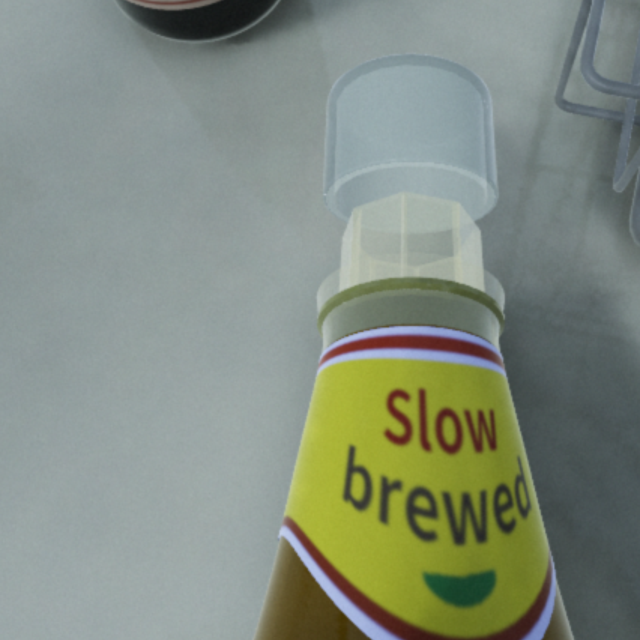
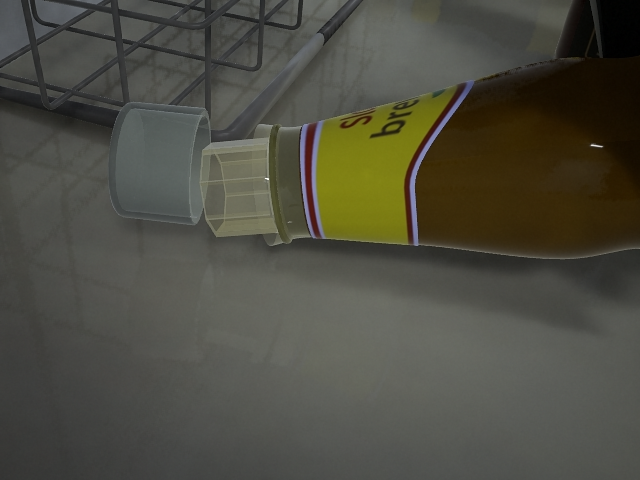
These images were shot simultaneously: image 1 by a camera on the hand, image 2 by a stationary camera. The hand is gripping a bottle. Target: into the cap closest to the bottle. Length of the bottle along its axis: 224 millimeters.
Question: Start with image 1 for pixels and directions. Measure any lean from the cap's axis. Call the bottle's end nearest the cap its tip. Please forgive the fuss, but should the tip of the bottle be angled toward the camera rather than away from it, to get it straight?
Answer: Yes

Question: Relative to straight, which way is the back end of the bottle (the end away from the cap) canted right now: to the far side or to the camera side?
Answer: Camera side

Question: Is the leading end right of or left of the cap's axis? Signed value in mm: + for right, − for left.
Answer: 0

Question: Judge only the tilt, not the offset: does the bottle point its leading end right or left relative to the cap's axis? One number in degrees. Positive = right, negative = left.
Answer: 0

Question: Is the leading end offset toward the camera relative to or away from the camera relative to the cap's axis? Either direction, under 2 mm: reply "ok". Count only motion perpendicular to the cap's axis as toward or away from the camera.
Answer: Away

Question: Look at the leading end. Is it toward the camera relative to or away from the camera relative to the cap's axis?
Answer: Away

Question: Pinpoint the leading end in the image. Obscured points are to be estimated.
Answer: [410, 234]

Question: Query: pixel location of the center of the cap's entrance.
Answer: [410, 202]

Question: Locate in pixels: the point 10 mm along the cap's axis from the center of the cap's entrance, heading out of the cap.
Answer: [410, 253]

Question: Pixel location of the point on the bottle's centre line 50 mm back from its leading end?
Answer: [412, 505]

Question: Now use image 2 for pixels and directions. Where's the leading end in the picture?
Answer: [213, 189]

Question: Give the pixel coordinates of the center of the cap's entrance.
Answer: [200, 167]

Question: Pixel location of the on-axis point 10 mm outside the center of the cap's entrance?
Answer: [237, 171]

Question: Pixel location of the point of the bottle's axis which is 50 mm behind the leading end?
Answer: [393, 174]

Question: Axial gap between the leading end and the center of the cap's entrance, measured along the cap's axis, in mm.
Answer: 4 mm

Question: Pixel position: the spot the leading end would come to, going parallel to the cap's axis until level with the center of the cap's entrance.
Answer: [200, 188]

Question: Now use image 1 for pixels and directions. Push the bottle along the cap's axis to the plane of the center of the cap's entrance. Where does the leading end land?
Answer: [410, 217]
